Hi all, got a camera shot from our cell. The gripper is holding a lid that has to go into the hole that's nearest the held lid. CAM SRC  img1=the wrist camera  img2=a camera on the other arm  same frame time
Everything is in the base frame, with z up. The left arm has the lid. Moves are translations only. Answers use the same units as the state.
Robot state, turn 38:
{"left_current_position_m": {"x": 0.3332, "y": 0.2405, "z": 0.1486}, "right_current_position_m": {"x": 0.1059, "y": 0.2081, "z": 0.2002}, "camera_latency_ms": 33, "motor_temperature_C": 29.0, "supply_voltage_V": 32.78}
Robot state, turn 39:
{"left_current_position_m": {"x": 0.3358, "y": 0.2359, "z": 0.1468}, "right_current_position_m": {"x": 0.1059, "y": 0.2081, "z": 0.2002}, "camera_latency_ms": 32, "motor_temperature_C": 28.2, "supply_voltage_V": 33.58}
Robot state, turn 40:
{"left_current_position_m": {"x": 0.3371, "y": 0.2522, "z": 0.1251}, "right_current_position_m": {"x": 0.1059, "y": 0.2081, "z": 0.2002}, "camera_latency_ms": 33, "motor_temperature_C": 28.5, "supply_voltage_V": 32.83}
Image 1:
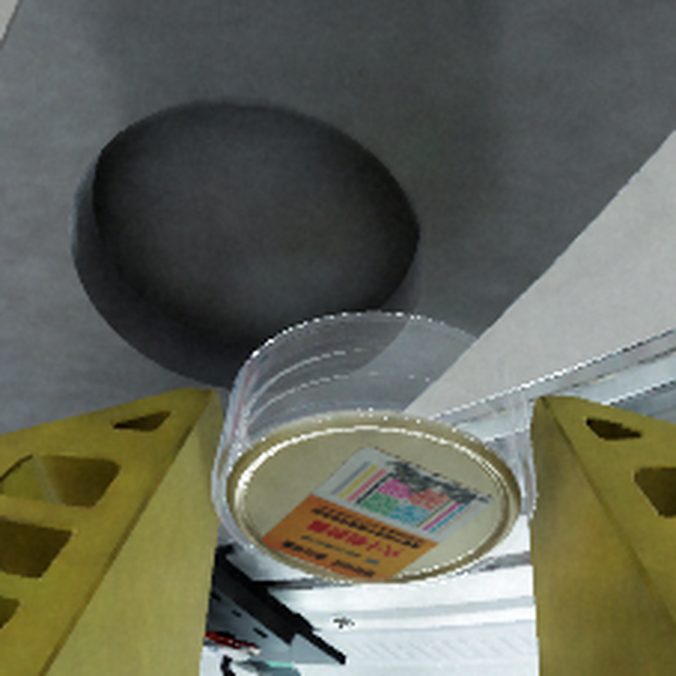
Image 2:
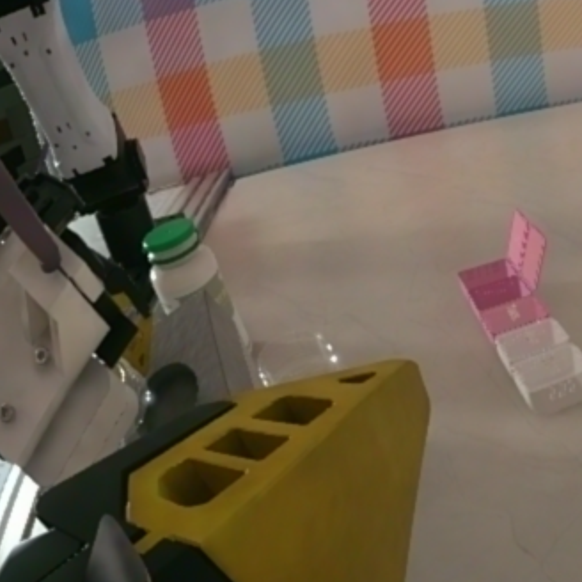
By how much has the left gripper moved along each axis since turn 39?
{"x": 0.0013, "y": 0.0163, "z": -0.0217}

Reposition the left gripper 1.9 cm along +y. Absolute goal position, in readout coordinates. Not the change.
{"x": 0.3371, "y": 0.2712, "z": 0.1251}
